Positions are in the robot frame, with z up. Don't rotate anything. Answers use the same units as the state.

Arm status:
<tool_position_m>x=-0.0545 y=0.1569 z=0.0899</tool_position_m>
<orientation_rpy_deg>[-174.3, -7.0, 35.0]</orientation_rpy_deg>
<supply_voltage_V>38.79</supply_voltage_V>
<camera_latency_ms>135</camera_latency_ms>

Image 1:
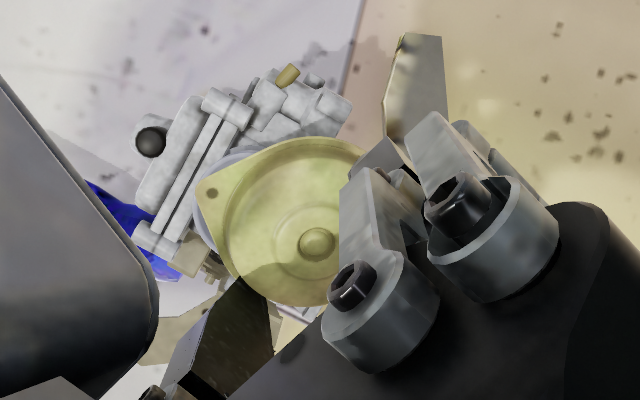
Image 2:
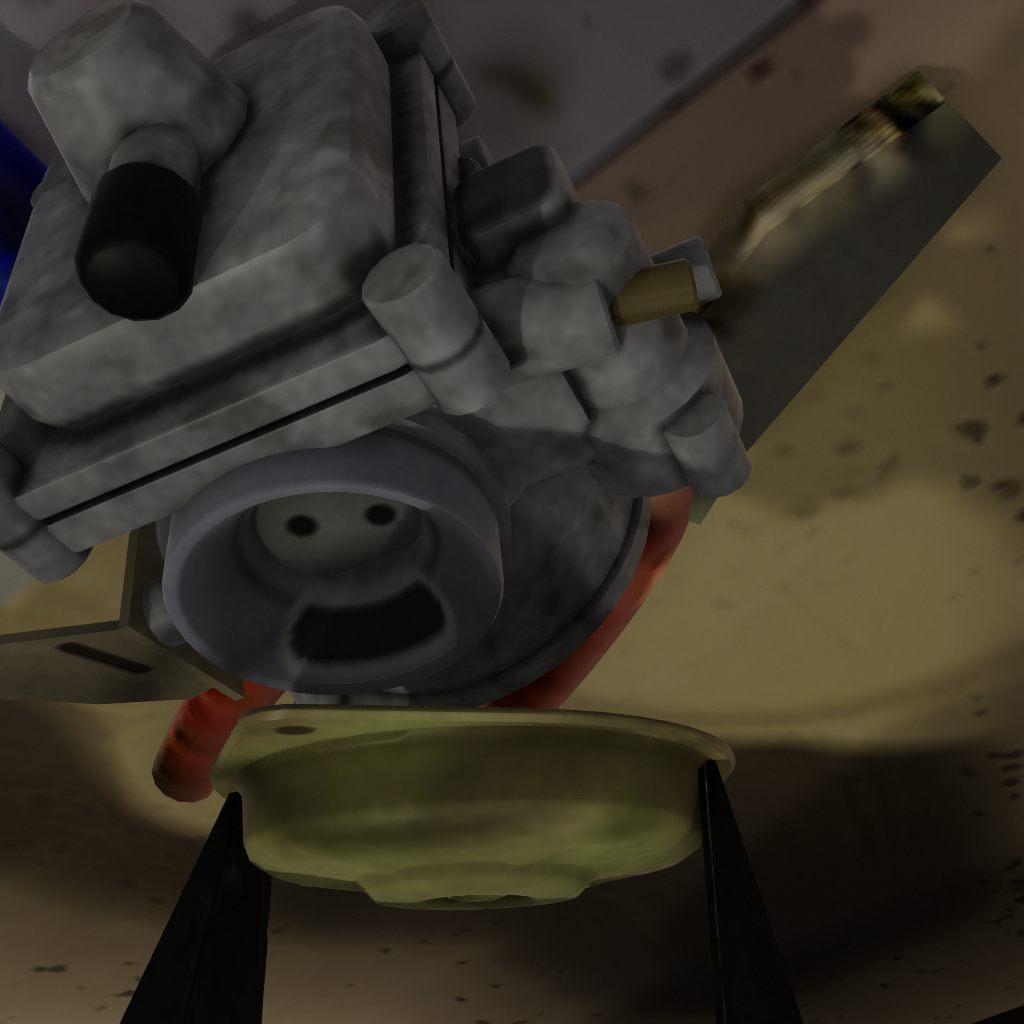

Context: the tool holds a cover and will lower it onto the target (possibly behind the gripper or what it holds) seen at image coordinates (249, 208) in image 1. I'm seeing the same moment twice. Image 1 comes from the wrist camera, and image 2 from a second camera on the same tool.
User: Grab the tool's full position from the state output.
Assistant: x=-0.0545 y=0.1569 z=0.0899
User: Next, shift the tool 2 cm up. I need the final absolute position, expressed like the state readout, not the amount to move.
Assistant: x=-0.0545 y=0.1569 z=0.1099
